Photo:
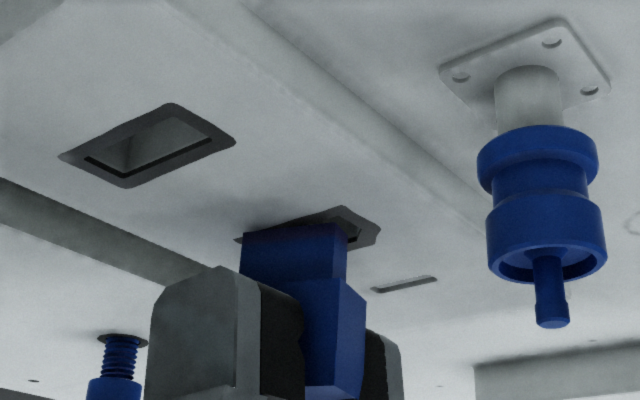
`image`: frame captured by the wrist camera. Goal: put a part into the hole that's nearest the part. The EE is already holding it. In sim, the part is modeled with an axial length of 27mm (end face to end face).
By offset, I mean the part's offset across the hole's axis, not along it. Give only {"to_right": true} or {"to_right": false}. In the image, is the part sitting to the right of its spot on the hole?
{"to_right": false}

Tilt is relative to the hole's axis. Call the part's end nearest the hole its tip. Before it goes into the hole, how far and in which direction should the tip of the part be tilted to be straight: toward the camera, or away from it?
2° away from the camera

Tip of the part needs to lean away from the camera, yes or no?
Yes

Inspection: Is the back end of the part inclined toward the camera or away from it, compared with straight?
The back end is inclined 2° away from the camera.

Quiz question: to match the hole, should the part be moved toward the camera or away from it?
Away from it

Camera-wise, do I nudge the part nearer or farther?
farther

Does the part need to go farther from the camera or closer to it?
Farther from the camera, by 2.0 mm.
